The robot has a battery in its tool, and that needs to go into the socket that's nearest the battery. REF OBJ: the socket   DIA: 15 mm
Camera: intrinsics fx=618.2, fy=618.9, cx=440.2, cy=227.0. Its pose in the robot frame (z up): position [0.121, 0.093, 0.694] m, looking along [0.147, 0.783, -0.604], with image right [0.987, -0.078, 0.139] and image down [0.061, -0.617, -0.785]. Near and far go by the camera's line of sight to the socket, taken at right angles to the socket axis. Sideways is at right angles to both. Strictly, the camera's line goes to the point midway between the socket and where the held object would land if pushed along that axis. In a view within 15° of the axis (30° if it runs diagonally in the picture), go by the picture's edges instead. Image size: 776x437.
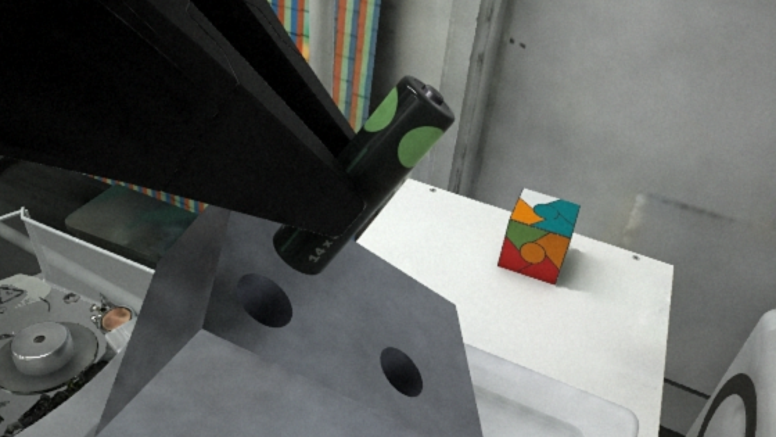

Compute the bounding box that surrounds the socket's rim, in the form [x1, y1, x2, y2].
[236, 273, 292, 327]
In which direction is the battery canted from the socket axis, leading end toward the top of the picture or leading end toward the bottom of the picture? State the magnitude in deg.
down, 4°
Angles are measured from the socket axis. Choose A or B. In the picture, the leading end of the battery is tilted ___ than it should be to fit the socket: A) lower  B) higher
A
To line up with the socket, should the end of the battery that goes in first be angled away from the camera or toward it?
away
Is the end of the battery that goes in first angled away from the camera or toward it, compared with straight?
toward
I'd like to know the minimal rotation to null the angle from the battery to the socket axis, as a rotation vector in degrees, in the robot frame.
[3, 3, -2]
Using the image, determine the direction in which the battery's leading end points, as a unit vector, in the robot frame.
[-0.55, -0.11, -0.83]
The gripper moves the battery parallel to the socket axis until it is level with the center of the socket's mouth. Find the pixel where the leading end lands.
(275, 275)
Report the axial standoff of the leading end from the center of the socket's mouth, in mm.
8.5 mm
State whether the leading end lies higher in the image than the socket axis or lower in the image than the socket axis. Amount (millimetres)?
higher, 2.3 mm
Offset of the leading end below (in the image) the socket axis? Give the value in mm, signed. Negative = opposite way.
-2.3
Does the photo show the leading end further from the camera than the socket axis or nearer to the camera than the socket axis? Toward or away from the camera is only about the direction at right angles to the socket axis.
further
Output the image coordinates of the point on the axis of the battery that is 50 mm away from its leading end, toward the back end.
(433, 94)
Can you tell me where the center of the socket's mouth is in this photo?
(265, 300)
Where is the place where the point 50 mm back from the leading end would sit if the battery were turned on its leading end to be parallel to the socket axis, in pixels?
(444, 107)
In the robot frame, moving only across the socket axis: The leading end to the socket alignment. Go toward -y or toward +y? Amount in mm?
-y, 9.6 mm
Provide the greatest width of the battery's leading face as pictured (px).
61 px
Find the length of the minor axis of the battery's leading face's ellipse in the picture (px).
31 px
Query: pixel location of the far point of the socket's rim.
(279, 286)
